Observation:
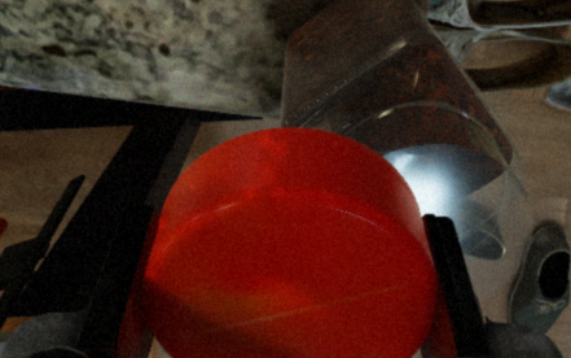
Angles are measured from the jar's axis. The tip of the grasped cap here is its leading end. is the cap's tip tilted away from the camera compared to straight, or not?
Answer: no

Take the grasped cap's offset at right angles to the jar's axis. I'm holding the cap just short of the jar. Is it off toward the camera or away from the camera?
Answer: It's off toward the camera.

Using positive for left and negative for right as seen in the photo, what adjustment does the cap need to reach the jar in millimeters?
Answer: -30.3 mm
